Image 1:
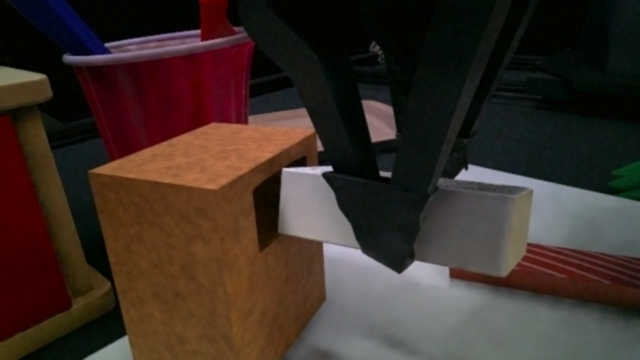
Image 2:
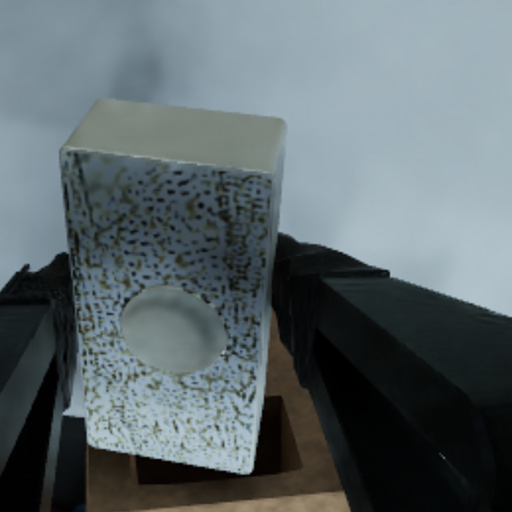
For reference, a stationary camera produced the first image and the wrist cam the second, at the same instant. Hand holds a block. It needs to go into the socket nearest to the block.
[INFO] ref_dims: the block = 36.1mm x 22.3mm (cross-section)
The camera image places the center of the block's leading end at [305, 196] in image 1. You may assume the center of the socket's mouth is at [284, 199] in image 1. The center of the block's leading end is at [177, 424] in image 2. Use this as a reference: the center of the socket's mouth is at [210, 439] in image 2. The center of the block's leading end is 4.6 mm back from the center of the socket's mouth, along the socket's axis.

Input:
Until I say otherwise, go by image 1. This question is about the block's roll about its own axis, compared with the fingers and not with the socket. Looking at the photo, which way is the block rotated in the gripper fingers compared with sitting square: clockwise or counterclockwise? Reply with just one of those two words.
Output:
clockwise
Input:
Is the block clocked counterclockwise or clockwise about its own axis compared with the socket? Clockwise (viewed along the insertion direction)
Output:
Clockwise
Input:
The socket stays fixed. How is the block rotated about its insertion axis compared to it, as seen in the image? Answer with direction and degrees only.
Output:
clockwise 17 degrees
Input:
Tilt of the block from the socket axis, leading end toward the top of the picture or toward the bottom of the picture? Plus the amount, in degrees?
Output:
1° up
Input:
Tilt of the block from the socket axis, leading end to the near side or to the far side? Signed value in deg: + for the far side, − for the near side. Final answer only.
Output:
+4
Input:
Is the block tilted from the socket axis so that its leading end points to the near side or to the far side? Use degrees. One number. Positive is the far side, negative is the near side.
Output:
+4
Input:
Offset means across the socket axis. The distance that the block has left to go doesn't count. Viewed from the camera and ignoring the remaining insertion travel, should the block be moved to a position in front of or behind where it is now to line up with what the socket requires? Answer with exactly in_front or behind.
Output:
in_front
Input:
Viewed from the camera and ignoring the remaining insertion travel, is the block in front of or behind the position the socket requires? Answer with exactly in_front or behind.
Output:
behind
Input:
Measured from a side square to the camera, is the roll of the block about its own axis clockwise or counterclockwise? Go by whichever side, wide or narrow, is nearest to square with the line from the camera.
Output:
Counterclockwise
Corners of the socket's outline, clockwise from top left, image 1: [252, 188], [306, 152], [310, 209], [259, 254]
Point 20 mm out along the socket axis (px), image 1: [336, 207]
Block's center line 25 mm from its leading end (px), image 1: [370, 206]
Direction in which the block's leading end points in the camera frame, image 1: [-0.87, -0.11, 0.47]
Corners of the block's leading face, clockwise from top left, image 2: [113, 379], [263, 403], [251, 476], [87, 447]
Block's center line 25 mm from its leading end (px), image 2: [176, 340]
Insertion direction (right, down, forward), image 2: [0.11, 0.83, 0.55]
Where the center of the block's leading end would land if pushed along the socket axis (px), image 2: [178, 438]
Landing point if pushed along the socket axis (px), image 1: [294, 195]
